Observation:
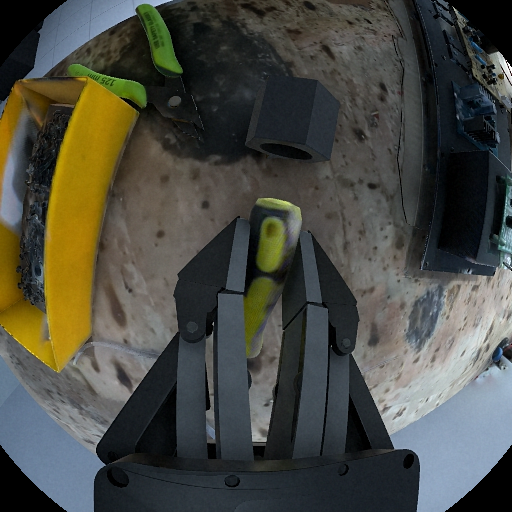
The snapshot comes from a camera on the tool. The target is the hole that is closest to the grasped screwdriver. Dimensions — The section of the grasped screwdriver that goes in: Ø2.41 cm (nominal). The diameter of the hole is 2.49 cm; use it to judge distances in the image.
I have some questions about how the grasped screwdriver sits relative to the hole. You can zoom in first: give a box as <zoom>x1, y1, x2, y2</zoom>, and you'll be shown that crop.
<zoom>200, 90, 470, 360</zoom>
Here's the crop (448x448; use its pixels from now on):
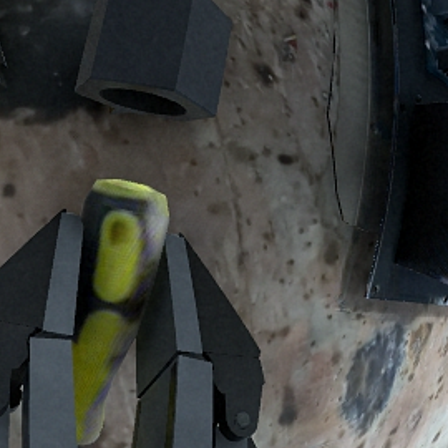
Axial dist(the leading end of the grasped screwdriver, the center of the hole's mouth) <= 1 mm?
no
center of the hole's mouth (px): [142, 102]
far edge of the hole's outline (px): [141, 111]
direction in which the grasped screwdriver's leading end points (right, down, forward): [0.20, -0.94, -0.29]
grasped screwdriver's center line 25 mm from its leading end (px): [112, 270]
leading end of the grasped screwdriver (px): [132, 182]
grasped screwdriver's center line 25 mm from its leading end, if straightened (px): [112, 271]
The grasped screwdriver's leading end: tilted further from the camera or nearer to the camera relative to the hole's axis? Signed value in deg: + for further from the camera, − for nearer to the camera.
-1
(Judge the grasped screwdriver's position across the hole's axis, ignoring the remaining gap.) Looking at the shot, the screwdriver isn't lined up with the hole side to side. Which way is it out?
Right
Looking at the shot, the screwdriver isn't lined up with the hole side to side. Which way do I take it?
Left
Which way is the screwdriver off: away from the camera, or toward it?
toward
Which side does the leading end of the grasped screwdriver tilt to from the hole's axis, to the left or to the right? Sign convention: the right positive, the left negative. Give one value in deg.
0
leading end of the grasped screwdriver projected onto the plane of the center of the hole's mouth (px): [149, 100]
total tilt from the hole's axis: 1°
